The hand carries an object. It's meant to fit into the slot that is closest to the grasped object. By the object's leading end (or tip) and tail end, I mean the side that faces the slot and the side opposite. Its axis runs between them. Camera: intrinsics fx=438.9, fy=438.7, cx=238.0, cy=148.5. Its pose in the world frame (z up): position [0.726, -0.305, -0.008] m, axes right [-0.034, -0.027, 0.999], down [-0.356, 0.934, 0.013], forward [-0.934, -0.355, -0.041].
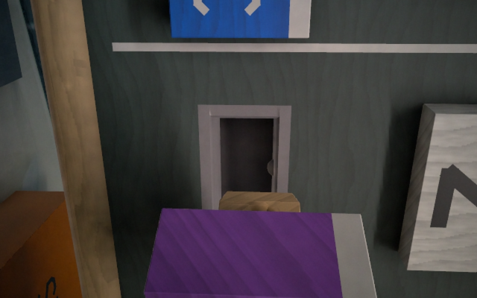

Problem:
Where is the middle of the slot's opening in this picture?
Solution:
(244, 179)

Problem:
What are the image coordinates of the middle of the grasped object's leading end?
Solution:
(257, 237)

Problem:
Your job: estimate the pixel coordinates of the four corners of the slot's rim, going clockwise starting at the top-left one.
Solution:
(211, 117), (278, 118), (274, 236), (214, 234)

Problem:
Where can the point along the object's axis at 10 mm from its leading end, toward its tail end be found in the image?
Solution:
(257, 272)

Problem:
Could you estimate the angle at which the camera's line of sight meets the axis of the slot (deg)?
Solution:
27

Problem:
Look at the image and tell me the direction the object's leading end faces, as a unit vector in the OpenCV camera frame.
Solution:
[0.05, -0.69, 0.72]

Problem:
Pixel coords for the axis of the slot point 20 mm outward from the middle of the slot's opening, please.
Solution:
(241, 211)

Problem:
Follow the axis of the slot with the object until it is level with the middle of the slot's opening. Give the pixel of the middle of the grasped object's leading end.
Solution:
(258, 187)

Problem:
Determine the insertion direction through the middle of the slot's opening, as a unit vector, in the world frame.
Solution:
[-0.73, -0.69, 0.01]

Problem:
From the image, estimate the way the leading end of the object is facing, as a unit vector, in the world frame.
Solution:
[-0.43, -0.90, 0.01]

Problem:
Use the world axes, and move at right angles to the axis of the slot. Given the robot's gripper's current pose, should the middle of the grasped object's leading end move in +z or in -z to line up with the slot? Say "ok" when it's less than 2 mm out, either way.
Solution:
-z

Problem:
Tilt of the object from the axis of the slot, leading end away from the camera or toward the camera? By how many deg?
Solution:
21° toward

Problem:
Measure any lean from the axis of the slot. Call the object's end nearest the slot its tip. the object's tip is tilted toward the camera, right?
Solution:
yes

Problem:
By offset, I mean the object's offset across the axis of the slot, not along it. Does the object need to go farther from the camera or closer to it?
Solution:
Closer to the camera, by 2.4 mm.

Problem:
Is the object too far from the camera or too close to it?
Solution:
Too far from the camera, by 2.4 mm.
